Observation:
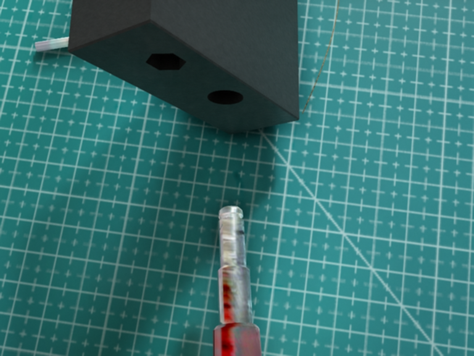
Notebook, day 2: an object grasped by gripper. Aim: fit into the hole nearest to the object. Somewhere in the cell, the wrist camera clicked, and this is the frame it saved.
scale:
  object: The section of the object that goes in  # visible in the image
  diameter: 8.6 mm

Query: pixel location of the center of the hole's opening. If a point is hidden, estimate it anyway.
(225, 97)

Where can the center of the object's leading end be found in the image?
(230, 209)

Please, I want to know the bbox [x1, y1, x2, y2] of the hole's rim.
[207, 90, 243, 104]

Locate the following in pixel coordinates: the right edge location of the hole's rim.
(243, 97)

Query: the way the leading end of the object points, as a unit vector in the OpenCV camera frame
[-0.05, -0.90, 0.43]

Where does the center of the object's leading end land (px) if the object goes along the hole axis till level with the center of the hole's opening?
(232, 105)

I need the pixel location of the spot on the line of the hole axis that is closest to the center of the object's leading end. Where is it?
(223, 204)

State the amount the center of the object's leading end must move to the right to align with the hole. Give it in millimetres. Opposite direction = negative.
-2.0

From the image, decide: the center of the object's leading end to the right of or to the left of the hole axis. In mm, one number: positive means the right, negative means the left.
+2.0

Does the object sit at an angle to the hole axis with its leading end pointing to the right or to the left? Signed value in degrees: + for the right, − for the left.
-3

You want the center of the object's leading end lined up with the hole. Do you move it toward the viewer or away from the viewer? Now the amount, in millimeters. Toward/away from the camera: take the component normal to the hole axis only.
Toward, 5.8 mm

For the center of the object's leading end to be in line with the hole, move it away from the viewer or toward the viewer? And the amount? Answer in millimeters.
Toward, 5.8 mm

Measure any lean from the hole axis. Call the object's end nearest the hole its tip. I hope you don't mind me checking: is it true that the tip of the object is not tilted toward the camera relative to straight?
Yes

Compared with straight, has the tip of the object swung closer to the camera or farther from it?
farther
